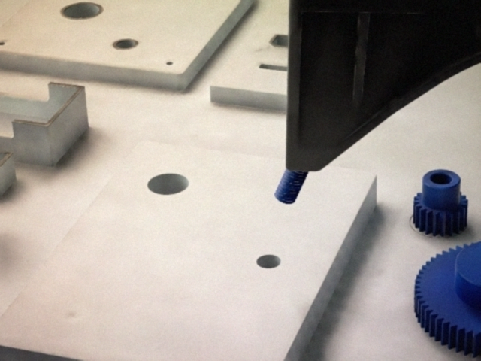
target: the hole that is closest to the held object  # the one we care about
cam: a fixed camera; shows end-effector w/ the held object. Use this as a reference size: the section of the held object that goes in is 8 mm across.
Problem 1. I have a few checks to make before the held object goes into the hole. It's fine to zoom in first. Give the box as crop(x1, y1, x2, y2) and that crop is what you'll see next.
crop(220, 150, 390, 320)
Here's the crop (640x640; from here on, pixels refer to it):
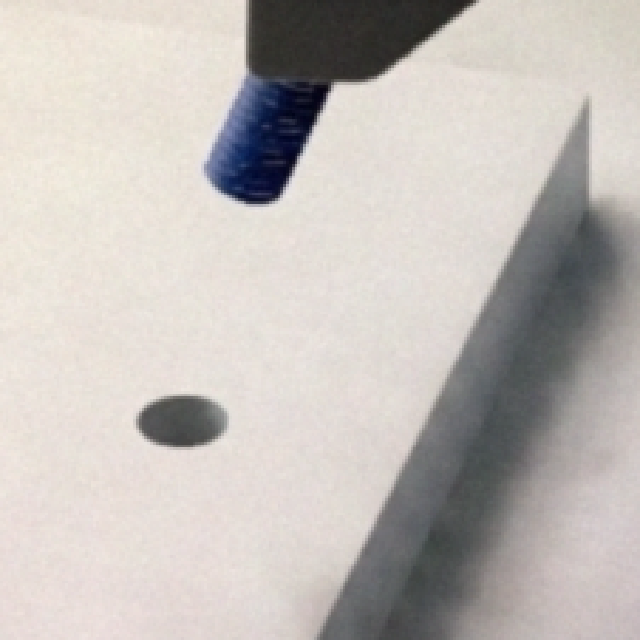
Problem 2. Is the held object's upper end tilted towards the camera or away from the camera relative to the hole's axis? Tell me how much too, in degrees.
Towards, 2 degrees
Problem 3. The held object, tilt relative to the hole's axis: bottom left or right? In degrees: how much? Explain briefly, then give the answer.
Bottom at [242, 181]
10 mm back along its center line: [280, 100]
If it were straight, that would be at [240, 92]
The difference has a component of 39.9 px right
At about 10.42 px/mm, that's 39.9 / 10.42 = 3.8 mm
Its upper end leans asin(3.8 / 10) = 22° that way, so its bottom points left
Answer: Left, 22 degrees
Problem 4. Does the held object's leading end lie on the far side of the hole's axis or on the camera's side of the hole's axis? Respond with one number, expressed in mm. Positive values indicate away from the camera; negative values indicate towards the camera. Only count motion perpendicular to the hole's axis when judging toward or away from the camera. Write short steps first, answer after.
Bottom at [242, 181], hole at [183, 420]
Gap along the axis ≈ 28.2 mm
Pushed straight in, it lands at [249, 422]
Its miss has a component of 3.3 px towards the camera
Scale that way ≈ 5.65 px/mm
Offset = 3.3 / 5.65 = 0.6 mm
Answer: -0.6
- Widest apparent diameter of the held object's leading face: 84 px
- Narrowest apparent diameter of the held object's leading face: 43 px
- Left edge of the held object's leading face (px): [203, 169]
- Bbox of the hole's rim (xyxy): [137, 395, 228, 446]
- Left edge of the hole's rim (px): [137, 422]
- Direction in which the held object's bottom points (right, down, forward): [-0.35, 0.78, 0.52]
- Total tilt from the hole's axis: 23 degrees
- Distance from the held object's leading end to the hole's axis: 6.6 mm
